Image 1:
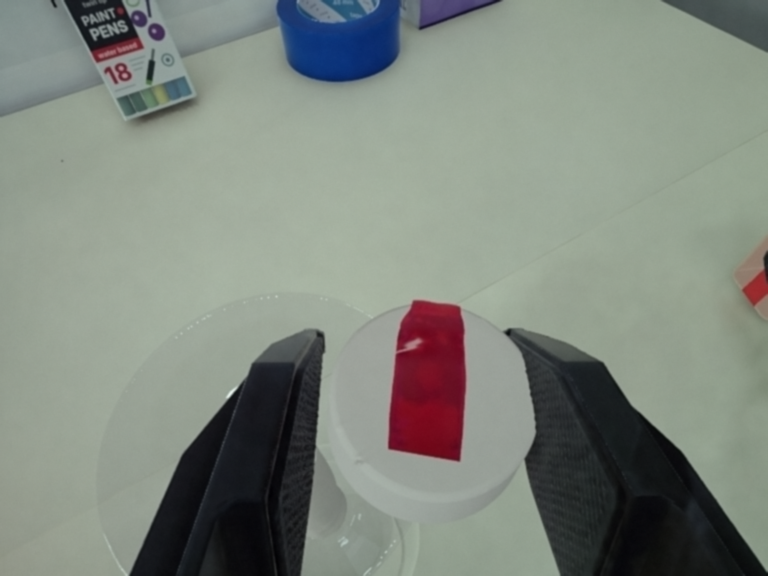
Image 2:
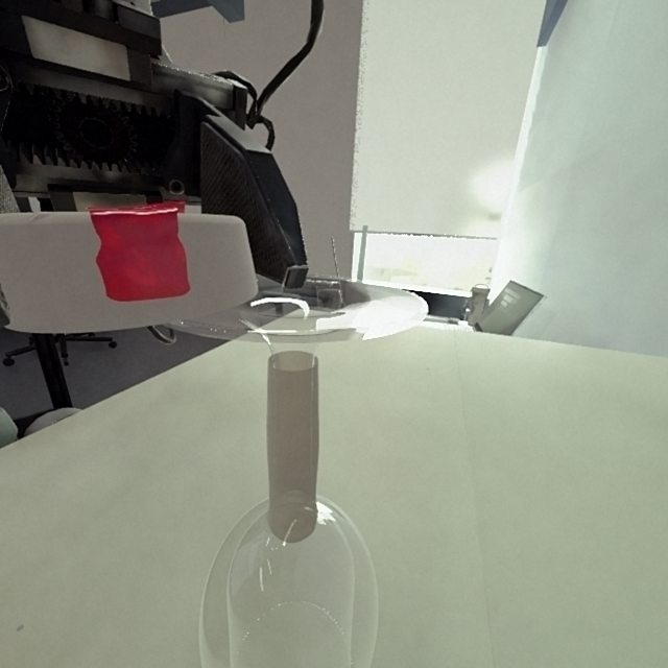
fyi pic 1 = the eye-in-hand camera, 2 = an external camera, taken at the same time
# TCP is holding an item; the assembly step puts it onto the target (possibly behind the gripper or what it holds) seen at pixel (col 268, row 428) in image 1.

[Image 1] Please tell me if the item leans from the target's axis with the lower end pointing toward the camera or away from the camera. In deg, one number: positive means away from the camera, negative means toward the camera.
2

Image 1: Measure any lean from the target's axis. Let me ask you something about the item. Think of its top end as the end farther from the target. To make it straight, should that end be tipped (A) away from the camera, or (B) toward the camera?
A

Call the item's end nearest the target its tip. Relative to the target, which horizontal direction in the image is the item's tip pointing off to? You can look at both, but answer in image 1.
Left

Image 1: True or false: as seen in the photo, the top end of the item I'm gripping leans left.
False

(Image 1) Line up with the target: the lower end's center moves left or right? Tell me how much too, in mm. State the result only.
31.8 mm left

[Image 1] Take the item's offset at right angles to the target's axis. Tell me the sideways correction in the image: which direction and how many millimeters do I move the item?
Left, 31.8 mm
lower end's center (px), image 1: (426,416)
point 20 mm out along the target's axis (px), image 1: (242,389)
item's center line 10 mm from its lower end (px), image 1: (431,398)
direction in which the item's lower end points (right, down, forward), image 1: [-0.03, 0.56, 0.83]
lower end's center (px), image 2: (151,298)
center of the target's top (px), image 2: (293,295)
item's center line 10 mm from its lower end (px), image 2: (139,245)
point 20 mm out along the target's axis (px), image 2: (294,215)
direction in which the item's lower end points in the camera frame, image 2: [0.01, 0.94, 0.34]
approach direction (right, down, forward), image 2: [-0.05, 0.95, 0.32]
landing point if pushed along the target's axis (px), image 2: (153,310)
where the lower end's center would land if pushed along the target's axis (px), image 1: (426,420)
